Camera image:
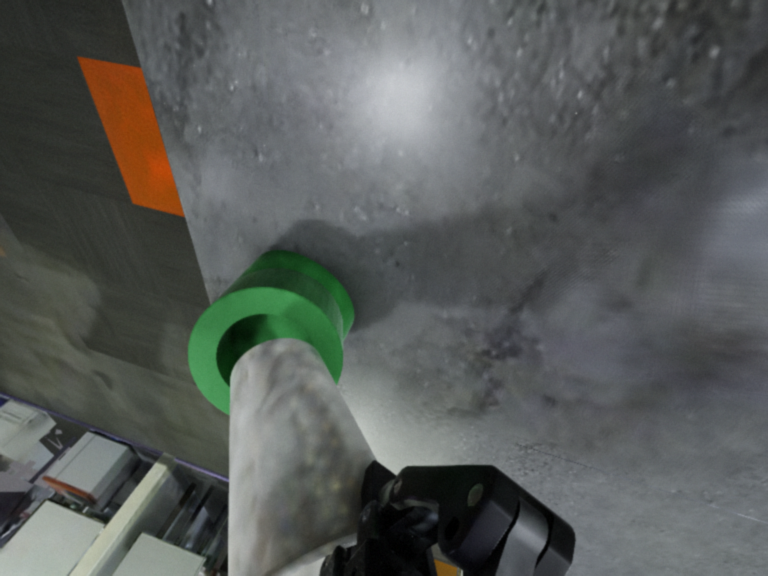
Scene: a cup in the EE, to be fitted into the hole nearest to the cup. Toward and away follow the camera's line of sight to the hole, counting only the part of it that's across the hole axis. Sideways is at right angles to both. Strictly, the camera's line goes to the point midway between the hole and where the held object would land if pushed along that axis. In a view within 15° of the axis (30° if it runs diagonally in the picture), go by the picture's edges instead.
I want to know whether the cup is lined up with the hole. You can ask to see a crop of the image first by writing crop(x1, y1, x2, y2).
crop(10, 206, 380, 576)
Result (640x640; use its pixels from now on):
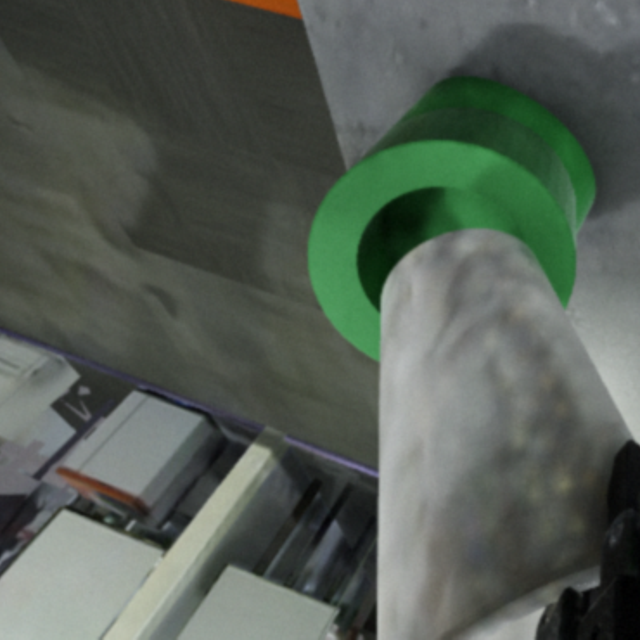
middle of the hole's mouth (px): (444,265)
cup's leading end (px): (463,287)
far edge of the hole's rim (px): (418,335)
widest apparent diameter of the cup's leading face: 160 px
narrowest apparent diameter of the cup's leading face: 111 px
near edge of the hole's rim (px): (472,191)
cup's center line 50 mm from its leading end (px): (486,379)
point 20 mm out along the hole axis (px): (435,287)
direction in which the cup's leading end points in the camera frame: [-0.39, -0.51, 0.77]
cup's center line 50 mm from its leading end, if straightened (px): (439,357)
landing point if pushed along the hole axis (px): (469,267)
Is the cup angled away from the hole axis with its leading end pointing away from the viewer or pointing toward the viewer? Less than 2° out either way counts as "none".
toward
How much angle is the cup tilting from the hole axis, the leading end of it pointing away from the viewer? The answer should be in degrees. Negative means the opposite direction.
-8
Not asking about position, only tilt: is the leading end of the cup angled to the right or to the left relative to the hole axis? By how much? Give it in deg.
left, 22°
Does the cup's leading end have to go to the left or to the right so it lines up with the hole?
left
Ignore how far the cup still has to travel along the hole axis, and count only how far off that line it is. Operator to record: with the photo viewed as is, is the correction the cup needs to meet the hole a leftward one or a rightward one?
Leftward
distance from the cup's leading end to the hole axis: 11.0 mm
